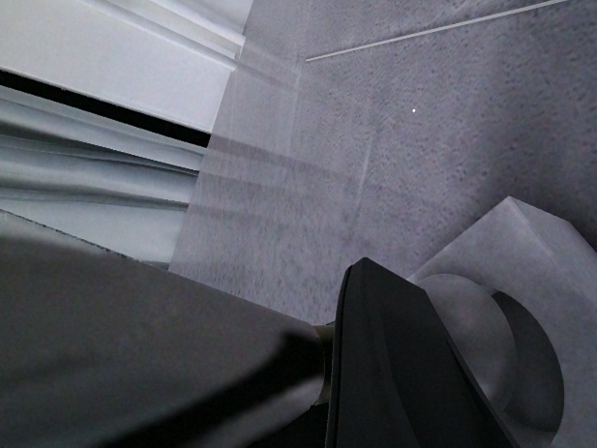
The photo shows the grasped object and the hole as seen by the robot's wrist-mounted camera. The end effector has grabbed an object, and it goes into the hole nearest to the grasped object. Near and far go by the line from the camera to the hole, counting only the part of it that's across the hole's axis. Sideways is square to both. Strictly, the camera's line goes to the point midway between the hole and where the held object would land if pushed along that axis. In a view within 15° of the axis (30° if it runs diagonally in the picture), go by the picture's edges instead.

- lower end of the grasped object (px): x=447, y=345
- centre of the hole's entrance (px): x=480, y=365
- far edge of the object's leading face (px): x=394, y=356
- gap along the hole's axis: 3.3 mm
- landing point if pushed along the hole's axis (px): x=453, y=344
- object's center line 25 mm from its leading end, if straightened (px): x=391, y=353
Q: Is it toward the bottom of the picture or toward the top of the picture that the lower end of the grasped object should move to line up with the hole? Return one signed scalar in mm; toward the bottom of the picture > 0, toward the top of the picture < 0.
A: 6.8
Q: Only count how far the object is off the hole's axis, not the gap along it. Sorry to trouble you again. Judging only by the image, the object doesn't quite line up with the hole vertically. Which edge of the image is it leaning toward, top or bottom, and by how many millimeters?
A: Top, 6.8 mm
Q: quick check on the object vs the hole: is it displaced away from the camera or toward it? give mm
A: away from the camera, 7.2 mm
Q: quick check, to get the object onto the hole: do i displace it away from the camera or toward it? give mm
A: toward the camera, 7.2 mm
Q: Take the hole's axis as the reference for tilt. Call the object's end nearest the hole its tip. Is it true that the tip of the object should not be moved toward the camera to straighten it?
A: No
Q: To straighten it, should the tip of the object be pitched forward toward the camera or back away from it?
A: The tip should be pitched forward toward the camera.
